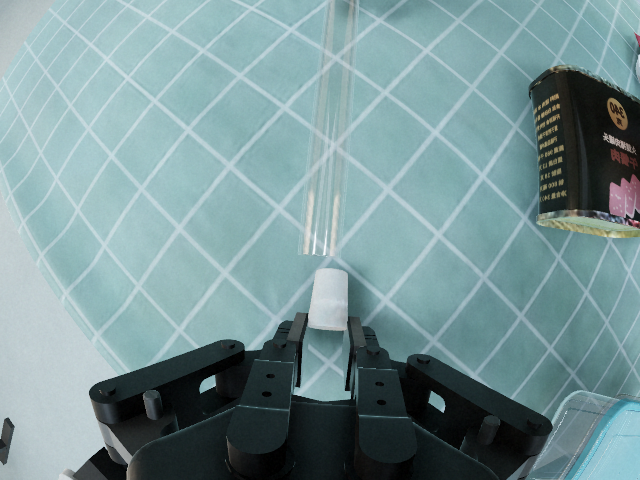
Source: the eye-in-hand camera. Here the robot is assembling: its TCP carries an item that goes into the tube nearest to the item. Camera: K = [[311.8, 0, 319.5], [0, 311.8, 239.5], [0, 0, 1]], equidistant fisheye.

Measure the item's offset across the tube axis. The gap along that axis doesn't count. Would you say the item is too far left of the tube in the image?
No

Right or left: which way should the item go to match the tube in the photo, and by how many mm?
Left, 6.8 mm

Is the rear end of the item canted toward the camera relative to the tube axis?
Yes

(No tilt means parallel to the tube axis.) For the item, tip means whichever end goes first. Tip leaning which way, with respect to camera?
Away from the camera.
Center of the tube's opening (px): (319, 256)
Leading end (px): (331, 272)
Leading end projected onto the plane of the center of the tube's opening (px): (333, 257)
